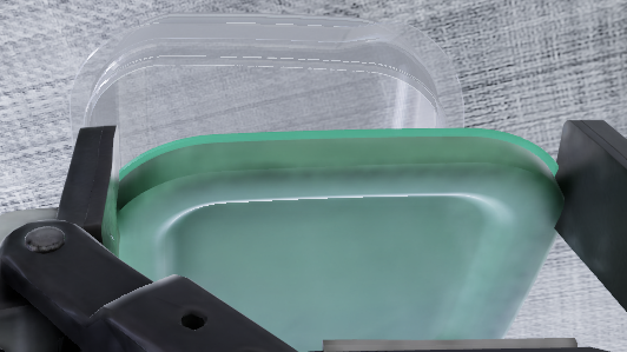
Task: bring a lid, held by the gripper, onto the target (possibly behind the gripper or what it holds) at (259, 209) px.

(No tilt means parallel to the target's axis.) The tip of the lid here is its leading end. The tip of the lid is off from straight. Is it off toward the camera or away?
toward
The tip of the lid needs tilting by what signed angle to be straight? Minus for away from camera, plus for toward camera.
-12°
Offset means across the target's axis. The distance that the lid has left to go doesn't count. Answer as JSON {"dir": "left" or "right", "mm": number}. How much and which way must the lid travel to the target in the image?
{"dir": "left", "mm": 13}
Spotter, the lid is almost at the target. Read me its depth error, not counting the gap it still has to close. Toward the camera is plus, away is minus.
+1 mm
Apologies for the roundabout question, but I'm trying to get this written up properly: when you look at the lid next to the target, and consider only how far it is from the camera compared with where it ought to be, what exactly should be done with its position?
Move it farther from the camera
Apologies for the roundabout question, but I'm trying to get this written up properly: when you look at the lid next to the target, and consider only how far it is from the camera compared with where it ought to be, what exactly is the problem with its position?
It's too close to the camera
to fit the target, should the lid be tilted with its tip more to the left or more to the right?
right
